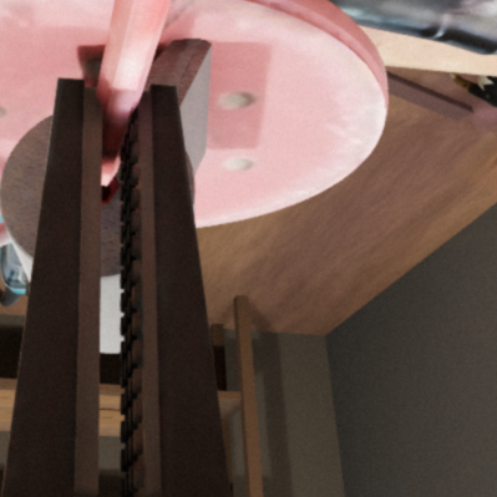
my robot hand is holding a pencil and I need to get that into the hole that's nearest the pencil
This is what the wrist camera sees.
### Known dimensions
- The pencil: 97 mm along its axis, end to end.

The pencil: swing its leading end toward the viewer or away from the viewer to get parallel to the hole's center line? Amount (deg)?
Toward, 8°
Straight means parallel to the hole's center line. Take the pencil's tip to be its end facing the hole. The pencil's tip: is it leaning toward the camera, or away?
away
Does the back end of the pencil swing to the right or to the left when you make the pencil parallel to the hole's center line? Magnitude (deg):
Left, 9°
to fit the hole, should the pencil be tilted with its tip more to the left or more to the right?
right
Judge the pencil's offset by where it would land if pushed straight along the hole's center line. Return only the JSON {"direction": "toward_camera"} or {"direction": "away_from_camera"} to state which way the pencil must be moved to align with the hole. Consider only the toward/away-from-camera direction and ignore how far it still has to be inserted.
{"direction": "toward_camera"}
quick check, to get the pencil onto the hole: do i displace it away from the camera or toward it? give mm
toward the camera, 2 mm
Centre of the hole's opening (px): (96, 184)
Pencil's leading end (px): (98, 170)
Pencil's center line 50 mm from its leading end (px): (130, 49)
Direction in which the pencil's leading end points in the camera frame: [-0.10, 0.43, 0.90]
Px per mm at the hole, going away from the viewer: 4.4
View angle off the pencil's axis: 22°
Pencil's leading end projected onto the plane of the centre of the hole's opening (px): (99, 176)
